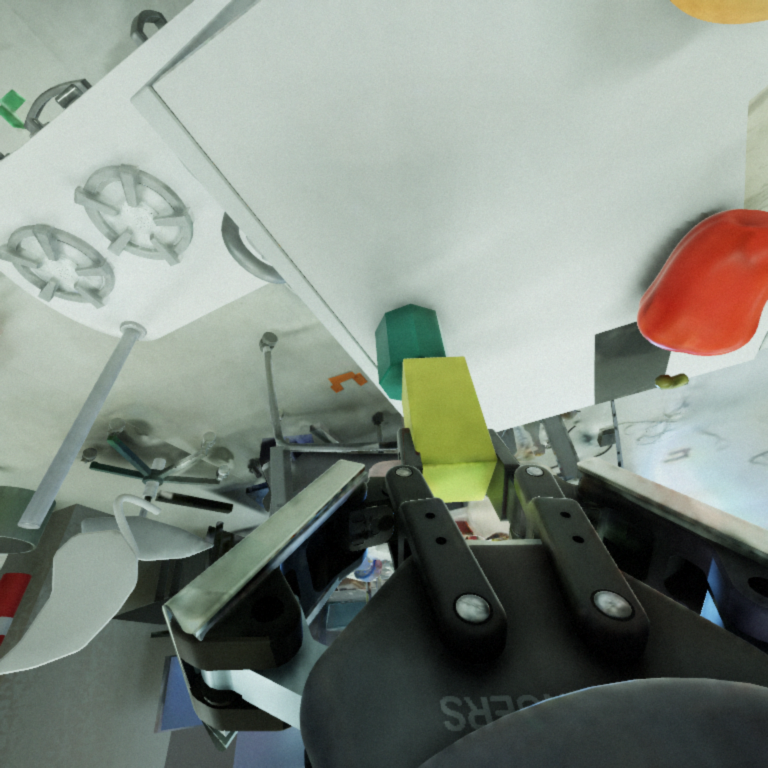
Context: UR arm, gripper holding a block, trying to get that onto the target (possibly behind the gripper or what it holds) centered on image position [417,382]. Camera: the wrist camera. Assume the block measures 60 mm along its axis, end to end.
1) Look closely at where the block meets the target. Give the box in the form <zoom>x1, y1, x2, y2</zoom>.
<zoom>290, 250, 550, 510</zoom>
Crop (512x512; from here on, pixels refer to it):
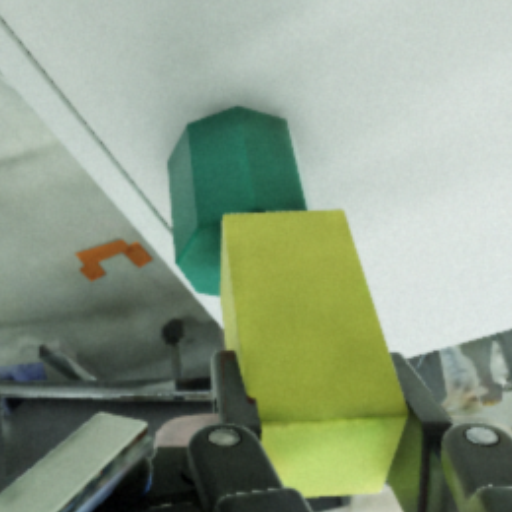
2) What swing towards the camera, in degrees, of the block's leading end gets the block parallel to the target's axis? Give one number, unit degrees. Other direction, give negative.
8
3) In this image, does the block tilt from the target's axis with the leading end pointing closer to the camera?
no
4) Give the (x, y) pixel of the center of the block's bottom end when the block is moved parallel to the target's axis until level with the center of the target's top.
(276, 242)
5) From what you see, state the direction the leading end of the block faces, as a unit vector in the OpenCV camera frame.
[-0.05, -0.70, 0.71]
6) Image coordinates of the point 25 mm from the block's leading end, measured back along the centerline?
(294, 328)
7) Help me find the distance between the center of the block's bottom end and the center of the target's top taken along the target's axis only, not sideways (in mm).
4
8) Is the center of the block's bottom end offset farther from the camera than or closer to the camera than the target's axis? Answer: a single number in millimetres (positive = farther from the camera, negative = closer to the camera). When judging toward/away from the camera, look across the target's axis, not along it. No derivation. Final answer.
-6
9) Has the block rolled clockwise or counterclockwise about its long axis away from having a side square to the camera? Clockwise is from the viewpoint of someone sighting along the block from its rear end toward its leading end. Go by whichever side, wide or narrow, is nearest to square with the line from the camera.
clockwise
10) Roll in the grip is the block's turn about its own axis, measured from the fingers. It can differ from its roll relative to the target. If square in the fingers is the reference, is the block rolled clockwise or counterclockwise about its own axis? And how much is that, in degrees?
1 degree counterclockwise
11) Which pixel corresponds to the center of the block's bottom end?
(278, 254)
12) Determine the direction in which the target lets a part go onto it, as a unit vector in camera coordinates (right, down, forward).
[-0.07, -0.79, 0.61]
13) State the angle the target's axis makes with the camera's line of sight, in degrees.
53
